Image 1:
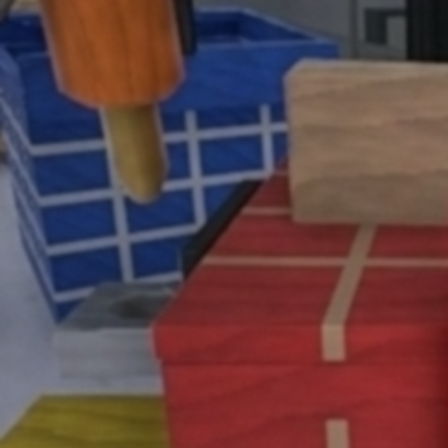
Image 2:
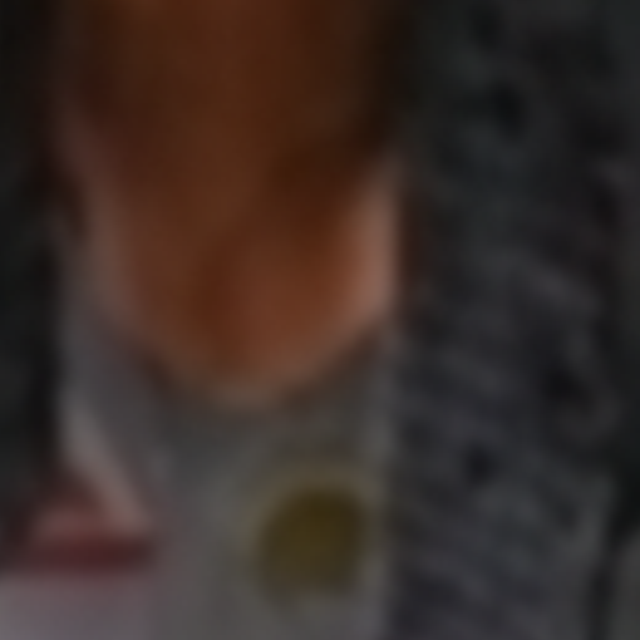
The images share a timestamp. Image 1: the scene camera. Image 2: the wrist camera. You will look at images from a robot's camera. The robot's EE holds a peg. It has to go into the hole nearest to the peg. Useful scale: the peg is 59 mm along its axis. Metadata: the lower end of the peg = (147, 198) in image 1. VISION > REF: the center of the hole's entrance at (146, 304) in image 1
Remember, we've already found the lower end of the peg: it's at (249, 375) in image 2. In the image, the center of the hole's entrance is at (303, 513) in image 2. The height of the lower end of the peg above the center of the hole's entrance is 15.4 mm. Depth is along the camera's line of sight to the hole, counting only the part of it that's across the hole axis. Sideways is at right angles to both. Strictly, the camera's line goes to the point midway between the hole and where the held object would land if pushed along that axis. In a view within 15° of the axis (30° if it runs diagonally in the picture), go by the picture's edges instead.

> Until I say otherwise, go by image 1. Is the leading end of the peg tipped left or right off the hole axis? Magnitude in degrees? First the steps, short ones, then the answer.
Leading end at (147, 198)
20 mm back along its center line: (117, 52)
If it were straight, that would be at (129, 46)
The difference has a component of 12.7 px left
At about 9.09 px/mm, that's 12.7 / 9.09 = 1.4 mm
Its back end leans asin(1.4 / 20) = 4° that way, so its leading end points right
So: 4 degrees right

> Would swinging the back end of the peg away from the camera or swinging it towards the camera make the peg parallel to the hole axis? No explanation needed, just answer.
Away
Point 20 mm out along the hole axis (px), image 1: (129, 164)
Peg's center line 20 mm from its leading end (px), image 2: (243, 210)
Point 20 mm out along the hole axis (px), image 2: (237, 372)
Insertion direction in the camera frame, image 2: [0.14, 0.48, 0.86]
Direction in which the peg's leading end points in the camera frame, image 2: [-0.02, 0.48, 0.88]
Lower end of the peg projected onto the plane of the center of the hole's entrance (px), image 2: (299, 483)
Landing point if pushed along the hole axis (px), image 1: (159, 303)
